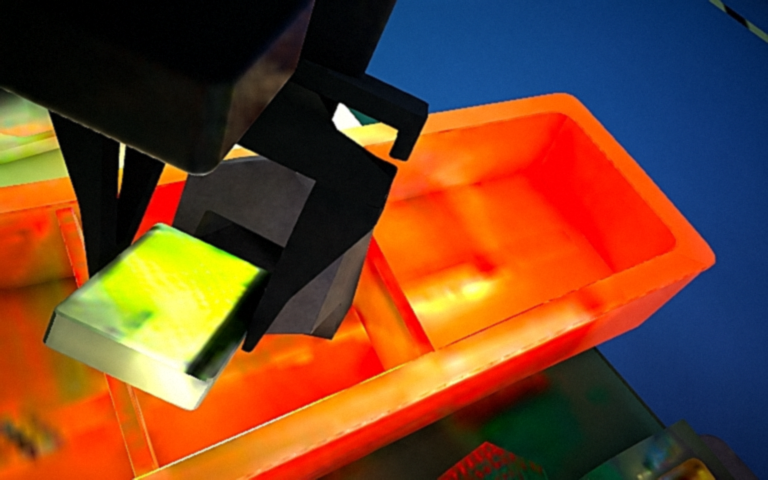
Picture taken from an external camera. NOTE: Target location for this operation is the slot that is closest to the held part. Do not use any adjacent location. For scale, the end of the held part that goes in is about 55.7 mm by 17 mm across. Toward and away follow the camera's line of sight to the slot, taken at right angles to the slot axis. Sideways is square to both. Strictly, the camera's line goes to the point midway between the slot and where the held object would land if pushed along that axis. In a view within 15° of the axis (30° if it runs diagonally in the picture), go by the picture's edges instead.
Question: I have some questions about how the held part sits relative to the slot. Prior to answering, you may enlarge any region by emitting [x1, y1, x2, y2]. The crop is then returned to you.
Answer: [70, 110, 440, 480]
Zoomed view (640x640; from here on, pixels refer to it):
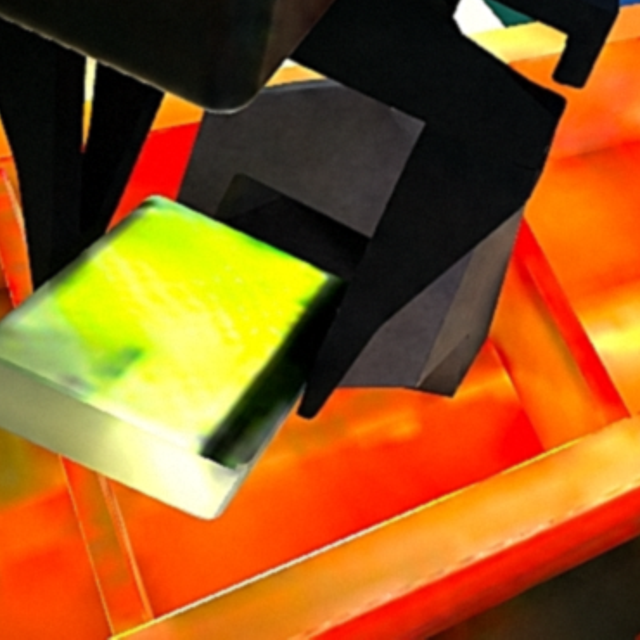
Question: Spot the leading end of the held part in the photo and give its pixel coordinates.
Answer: (247, 265)
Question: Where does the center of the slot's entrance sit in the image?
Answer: (311, 244)
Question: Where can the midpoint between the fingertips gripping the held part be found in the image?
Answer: (184, 349)
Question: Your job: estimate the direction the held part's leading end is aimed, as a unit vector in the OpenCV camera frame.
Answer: [0.18, -0.44, 0.88]
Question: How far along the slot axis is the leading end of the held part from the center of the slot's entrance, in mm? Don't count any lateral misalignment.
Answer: 34.5 mm
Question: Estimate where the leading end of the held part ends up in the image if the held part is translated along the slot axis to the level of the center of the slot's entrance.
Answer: (315, 230)
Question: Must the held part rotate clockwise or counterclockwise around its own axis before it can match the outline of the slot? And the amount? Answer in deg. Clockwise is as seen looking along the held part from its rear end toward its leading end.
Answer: counterclockwise, 2°
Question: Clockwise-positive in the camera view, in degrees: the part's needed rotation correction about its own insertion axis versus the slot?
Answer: -2°
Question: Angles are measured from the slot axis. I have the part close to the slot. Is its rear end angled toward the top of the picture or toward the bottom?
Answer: Bottom
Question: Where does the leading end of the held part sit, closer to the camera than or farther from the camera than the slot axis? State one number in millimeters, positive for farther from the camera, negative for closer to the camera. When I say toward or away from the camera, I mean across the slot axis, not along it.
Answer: -2.7
